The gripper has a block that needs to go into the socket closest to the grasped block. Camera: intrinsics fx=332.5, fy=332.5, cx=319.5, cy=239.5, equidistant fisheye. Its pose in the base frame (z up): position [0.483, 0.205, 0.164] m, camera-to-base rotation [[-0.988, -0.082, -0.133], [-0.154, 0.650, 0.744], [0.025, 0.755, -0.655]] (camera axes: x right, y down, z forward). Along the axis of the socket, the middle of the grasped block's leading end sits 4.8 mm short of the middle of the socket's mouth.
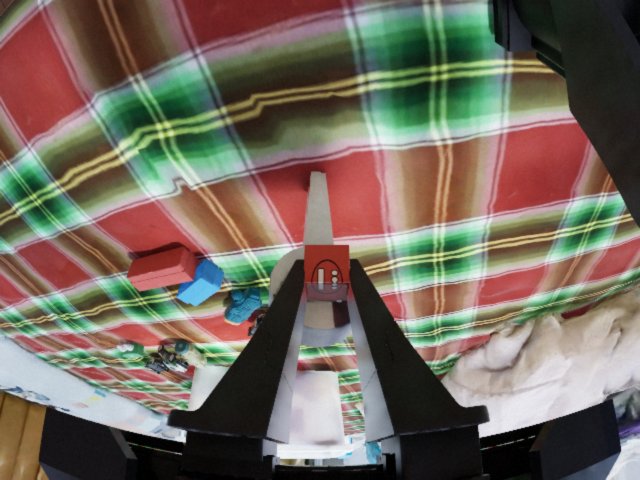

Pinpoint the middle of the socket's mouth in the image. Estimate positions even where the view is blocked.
(320, 283)

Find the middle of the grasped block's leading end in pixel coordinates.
(326, 282)

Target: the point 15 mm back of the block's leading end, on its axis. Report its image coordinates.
(326, 265)

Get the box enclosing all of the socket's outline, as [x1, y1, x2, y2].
[299, 266, 342, 302]

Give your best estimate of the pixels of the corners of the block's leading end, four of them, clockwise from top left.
(306, 265), (346, 265), (347, 300), (305, 300)

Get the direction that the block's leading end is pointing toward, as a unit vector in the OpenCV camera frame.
[0.01, 0.55, 0.84]

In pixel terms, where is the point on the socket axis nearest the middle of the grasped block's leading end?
(322, 277)

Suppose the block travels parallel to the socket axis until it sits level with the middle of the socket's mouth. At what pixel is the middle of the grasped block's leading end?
(324, 288)

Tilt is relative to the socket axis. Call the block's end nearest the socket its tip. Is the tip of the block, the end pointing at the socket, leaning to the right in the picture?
Yes

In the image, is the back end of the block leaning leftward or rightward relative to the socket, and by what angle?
Leftward, 7.0°

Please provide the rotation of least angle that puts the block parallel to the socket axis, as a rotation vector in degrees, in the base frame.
[8, 0, -9]

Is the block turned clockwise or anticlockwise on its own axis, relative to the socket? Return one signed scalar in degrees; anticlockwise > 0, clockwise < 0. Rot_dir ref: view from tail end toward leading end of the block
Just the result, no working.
-0.8

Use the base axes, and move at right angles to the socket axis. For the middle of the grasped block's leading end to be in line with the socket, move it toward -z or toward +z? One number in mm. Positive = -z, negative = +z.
+2.4

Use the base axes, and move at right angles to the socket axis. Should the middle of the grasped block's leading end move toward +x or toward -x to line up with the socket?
+x

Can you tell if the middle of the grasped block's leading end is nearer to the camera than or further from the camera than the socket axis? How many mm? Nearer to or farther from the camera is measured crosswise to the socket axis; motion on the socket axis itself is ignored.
Nearer, 1.9 mm

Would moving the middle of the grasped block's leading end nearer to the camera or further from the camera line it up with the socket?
Further

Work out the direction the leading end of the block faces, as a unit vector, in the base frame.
[-0.16, 0.98, -0.13]

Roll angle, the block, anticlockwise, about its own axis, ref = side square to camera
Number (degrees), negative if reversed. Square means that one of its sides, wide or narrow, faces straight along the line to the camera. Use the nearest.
+1.2

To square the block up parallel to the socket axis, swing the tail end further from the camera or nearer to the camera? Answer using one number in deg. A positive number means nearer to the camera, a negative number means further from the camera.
-10.0

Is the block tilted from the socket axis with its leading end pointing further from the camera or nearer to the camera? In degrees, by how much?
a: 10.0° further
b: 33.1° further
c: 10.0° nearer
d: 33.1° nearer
a
